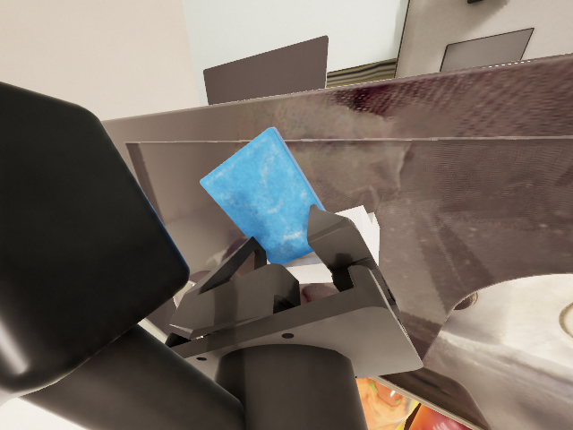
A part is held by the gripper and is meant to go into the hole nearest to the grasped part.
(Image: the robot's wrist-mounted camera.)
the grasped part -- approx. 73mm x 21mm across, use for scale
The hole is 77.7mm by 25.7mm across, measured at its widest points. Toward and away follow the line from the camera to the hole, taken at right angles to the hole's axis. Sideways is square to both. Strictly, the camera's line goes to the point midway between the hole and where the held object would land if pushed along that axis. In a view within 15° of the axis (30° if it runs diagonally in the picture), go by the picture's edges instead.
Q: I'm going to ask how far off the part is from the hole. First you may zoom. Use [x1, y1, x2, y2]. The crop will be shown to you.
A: [180, 130, 370, 320]
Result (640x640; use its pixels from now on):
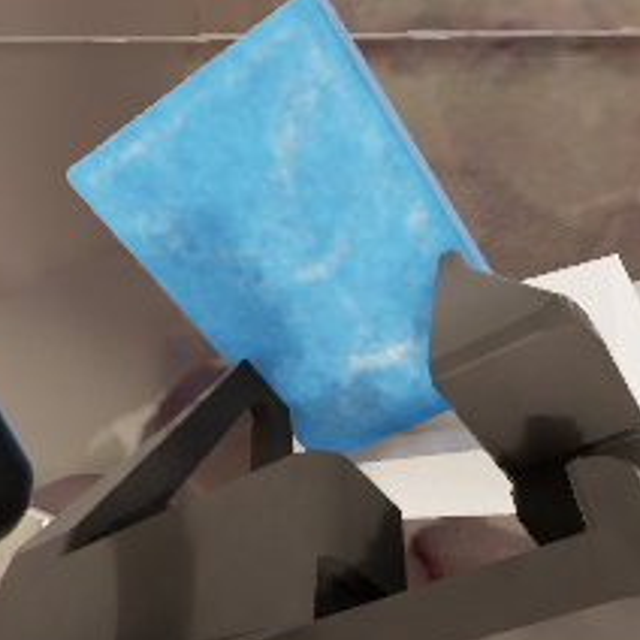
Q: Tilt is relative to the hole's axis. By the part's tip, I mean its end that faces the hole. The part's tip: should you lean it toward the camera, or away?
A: away
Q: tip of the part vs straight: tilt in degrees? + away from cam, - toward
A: -4°
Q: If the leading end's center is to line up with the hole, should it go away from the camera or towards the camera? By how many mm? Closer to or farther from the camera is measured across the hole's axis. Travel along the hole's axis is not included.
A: away, 2.3 mm
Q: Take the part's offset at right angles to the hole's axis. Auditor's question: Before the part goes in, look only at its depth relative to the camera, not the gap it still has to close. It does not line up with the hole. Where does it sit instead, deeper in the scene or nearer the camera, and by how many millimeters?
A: Nearer the camera, 2.3 mm
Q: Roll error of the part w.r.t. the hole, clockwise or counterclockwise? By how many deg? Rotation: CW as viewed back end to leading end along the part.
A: counterclockwise, 18°
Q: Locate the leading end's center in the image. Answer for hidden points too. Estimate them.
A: (422, 401)
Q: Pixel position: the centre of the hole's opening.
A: (419, 399)
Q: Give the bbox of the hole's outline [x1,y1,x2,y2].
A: [311, 343, 546, 448]
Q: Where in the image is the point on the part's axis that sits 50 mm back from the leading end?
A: (328, 274)
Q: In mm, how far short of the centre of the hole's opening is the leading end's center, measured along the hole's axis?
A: 0.8 mm
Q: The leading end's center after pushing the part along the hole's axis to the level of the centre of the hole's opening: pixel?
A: (423, 403)
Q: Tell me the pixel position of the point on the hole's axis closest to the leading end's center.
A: (418, 398)
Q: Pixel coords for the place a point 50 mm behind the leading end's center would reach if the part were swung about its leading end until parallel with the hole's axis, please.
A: (326, 282)
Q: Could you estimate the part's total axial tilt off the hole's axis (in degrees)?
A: 5°
